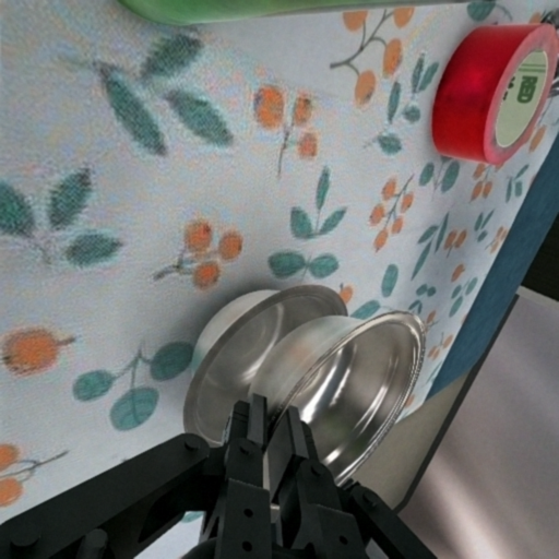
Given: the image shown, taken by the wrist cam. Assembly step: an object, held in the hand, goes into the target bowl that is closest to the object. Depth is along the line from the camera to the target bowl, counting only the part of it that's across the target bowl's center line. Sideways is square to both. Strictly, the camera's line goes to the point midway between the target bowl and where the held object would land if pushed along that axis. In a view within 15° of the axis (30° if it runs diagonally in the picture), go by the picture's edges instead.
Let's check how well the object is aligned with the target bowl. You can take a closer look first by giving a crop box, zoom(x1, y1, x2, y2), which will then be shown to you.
zoom(110, 210, 450, 550)
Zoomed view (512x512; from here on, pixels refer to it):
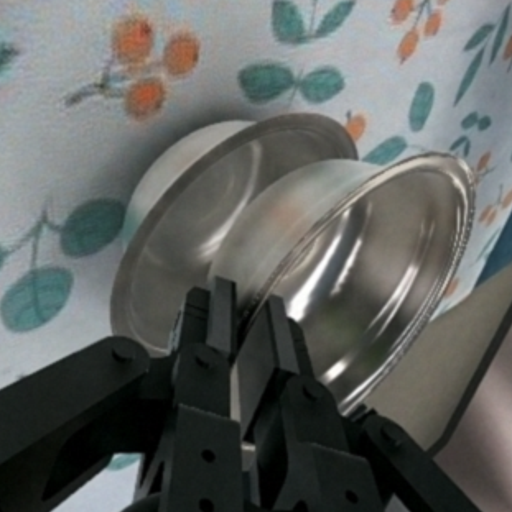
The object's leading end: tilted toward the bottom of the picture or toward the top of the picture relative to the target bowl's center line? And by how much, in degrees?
1 degree down
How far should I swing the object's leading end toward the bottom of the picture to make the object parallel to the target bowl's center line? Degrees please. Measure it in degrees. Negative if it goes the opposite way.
-1
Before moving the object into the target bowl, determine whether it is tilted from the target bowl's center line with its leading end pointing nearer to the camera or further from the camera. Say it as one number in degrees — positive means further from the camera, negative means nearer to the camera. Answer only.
2
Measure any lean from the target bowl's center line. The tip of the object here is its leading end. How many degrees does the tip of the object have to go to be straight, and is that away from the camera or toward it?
2°, toward the camera
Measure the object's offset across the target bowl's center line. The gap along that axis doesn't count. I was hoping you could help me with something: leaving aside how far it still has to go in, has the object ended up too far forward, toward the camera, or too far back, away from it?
forward
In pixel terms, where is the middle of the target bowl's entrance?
(252,246)
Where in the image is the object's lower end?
(281,243)
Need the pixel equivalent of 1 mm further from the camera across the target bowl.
1.2
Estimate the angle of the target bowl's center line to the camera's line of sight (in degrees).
58
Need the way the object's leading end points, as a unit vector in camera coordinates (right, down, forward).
[-0.61, -0.41, 0.68]
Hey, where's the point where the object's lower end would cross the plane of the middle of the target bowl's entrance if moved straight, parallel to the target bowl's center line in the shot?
(260,223)
